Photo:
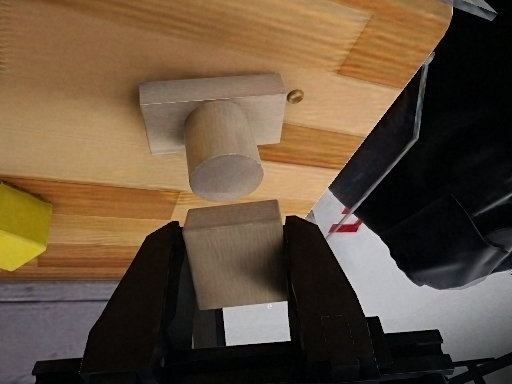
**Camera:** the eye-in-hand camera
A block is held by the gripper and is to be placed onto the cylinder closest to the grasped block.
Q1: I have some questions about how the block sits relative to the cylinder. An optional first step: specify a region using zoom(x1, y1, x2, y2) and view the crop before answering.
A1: zoom(110, 100, 330, 320)
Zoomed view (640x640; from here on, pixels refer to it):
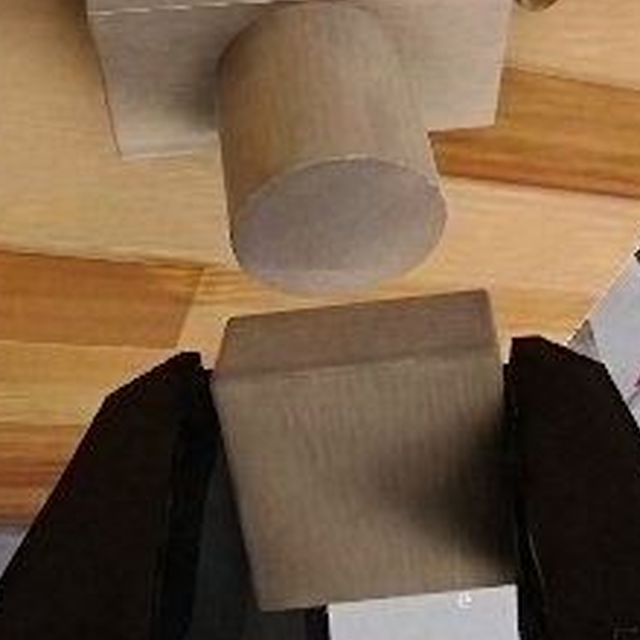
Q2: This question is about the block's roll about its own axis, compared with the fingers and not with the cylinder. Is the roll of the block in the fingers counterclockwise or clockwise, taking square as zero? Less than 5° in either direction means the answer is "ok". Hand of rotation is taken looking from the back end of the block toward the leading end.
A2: ok
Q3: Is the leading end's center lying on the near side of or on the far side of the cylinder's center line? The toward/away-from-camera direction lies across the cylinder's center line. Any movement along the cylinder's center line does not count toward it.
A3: near side
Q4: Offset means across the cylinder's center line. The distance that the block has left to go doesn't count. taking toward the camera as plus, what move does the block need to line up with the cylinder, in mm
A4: -2.4 mm
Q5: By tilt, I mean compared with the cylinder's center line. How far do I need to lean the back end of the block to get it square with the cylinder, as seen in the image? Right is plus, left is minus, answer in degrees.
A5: 6°
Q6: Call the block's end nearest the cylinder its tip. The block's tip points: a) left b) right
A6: b
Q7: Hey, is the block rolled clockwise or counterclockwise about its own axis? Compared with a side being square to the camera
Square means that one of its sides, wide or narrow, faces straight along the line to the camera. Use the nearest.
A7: counterclockwise
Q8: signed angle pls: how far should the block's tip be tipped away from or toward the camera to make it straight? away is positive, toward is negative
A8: -29°
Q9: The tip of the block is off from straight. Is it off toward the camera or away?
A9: away
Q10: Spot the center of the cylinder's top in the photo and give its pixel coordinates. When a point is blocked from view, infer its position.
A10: (340, 233)
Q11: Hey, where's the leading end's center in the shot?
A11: (374, 416)
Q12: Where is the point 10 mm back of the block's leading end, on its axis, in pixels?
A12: (373, 464)
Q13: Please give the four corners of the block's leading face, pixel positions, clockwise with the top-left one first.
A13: (225, 314), (490, 284), (512, 511), (270, 536)
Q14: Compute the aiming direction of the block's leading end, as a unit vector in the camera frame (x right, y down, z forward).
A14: [-0.02, -0.40, 0.91]
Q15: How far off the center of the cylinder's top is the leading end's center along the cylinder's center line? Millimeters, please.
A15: 30.3 mm
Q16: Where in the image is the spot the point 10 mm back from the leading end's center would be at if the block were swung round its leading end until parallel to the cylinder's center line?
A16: (389, 493)
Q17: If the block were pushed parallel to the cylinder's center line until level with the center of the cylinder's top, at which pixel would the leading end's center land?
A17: (338, 221)
